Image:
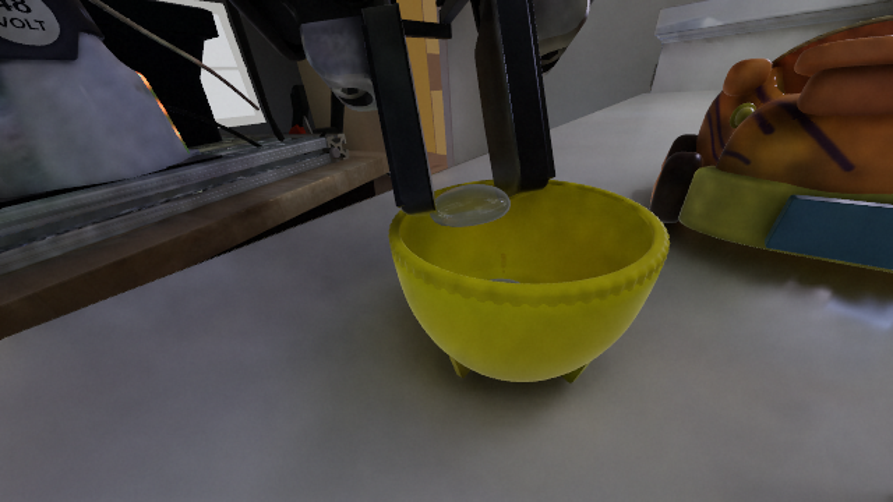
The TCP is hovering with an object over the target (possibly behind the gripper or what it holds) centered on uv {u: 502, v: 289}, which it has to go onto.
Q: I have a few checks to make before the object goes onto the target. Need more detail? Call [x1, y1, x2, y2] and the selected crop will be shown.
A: [380, 160, 610, 390]
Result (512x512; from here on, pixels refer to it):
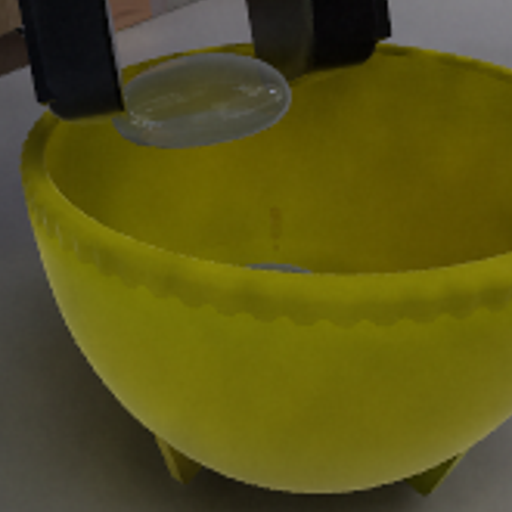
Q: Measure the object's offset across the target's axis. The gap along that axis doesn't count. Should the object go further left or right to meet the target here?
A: right
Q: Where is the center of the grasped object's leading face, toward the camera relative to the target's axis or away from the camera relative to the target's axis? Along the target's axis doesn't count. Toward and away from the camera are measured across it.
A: toward
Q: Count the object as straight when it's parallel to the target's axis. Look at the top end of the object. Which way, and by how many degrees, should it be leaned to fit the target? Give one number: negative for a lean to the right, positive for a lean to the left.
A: -5.9°
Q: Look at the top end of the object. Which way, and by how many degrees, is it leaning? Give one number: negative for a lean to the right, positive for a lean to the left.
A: +5.9°
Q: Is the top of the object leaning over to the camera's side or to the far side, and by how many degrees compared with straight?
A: To the far side, 10.1 degrees.
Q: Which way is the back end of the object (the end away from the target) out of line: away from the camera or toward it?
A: Away from the camera
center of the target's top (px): [273, 286]
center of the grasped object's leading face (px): [201, 128]
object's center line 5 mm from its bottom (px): [195, 81]
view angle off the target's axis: 52.1°
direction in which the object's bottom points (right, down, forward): [0.15, 0.93, 0.33]
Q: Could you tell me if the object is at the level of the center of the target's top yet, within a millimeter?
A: no
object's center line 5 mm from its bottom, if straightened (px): [200, 83]
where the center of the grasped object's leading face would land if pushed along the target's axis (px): [207, 304]
